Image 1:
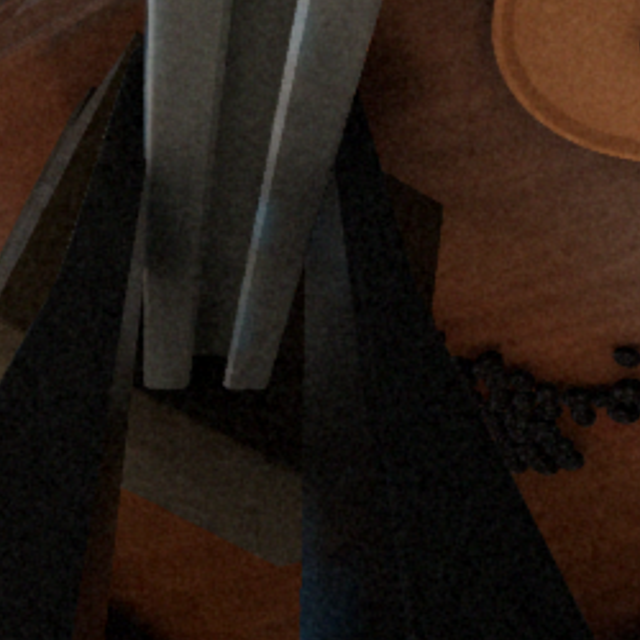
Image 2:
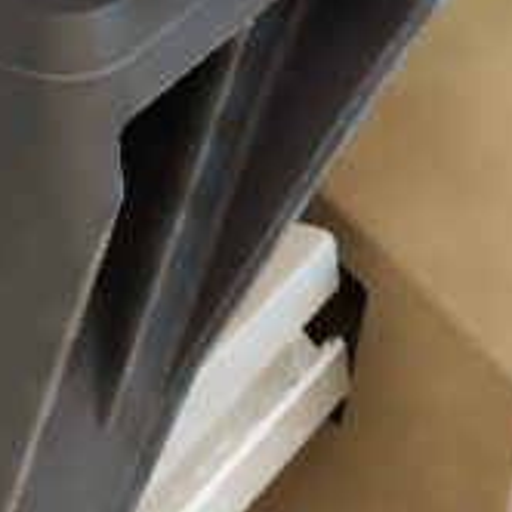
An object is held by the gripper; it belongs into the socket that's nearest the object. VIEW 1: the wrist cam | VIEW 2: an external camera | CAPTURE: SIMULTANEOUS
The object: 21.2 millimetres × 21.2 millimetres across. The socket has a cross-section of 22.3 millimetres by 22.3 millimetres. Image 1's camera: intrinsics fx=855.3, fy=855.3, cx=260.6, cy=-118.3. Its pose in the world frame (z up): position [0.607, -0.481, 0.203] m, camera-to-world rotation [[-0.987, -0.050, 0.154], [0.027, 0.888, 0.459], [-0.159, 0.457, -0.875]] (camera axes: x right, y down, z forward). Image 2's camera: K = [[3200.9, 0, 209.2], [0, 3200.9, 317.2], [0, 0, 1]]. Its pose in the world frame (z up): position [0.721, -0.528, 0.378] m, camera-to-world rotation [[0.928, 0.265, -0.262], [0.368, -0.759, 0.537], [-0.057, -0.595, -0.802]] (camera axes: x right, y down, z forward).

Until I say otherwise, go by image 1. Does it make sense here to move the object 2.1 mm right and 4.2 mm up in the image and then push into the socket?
Not yet. Tilt the object's tail end 21° right and 2° down in the image, pivoting on its leading end. Twist it 17° clockwise, as seen from its tail end. Then make that move, and guide it straight in.
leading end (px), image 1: (207, 322)
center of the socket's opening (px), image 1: (206, 310)
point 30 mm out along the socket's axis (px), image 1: (280, 252)
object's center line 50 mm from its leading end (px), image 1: (226, 184)
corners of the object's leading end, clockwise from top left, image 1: (152, 261), (266, 263), (268, 389), (142, 388)
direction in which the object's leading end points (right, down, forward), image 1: [-0.09, 0.73, 0.68]
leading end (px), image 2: (255, 293)
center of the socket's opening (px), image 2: (289, 296)
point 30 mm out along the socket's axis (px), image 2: (64, 407)
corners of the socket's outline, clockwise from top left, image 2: (238, 161), (369, 290), (339, 430), (215, 302)
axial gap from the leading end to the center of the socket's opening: 6.0 mm
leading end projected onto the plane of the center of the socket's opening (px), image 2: (299, 271)
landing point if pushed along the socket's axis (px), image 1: (194, 332)
